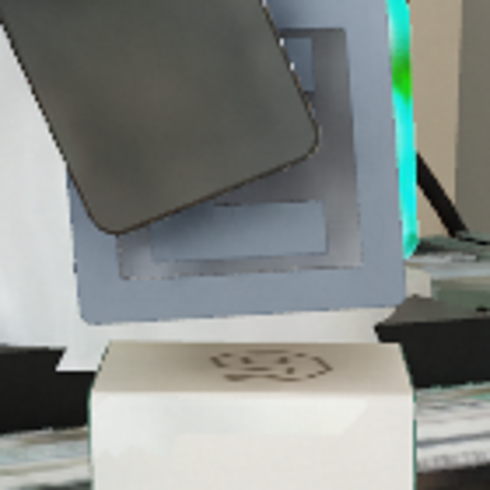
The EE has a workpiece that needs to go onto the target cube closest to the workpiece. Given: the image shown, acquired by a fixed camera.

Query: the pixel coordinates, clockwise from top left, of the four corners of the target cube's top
[108, 335], [402, 341], [418, 395], [84, 390]

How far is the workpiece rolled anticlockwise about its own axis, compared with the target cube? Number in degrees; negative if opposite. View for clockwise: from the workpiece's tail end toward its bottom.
-0.6

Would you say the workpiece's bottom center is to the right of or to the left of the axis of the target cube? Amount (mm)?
Left, 1 mm

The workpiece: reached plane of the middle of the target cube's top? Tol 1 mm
No

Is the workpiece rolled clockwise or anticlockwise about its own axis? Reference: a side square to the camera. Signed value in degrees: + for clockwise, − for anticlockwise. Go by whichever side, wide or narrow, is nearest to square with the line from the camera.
1.8

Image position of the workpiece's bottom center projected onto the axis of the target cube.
[256, 308]

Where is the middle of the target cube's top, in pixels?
[255, 364]

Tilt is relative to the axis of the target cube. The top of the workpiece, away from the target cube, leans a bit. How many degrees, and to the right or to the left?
5.0° to the left

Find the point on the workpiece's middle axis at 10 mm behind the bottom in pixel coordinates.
[242, 203]

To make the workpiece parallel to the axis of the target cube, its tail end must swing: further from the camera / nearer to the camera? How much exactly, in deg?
Nearer, 4.3°

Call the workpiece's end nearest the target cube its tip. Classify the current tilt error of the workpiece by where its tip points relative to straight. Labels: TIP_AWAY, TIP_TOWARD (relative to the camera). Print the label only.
TIP_TOWARD

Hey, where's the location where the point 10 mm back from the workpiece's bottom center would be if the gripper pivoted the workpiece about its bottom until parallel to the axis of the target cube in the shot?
[251, 203]

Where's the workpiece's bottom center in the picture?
[250, 302]

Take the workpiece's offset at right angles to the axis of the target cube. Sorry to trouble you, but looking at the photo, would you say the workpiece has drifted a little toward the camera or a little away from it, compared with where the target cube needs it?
away

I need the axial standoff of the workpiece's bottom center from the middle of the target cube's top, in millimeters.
6 mm
